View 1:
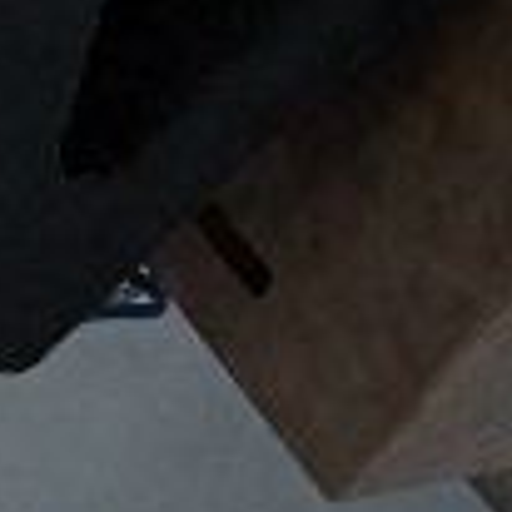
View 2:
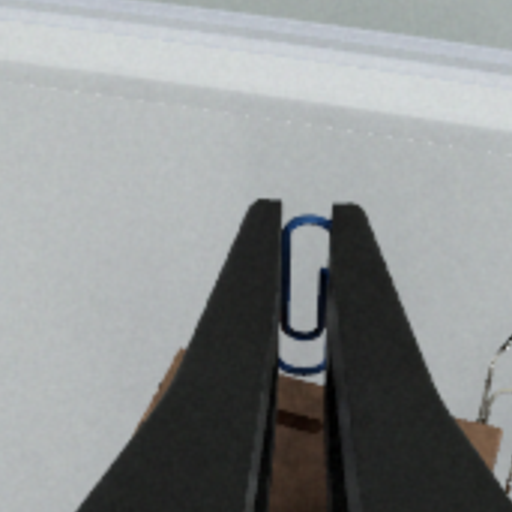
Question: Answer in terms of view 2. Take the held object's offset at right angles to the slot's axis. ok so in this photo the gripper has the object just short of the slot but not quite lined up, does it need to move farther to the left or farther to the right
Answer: farther to the left
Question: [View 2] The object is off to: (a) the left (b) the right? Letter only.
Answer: b
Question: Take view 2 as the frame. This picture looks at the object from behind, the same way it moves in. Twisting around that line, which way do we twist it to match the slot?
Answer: Clockwise.
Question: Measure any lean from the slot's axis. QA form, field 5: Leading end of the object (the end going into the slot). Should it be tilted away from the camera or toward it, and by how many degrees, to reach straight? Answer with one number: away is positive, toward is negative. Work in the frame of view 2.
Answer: -3.8°
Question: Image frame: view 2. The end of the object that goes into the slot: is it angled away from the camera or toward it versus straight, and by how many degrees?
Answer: Away from the camera, 3.8°
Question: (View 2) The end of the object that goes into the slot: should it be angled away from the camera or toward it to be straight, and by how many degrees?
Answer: Toward the camera, 3.8°
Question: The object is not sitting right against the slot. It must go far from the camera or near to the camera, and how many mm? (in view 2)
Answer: Near to the camera, by 4 mm.
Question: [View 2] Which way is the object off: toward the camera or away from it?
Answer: Away from the camera, 4 mm.
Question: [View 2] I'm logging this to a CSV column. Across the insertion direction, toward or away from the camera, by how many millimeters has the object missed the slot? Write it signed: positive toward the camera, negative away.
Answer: -4
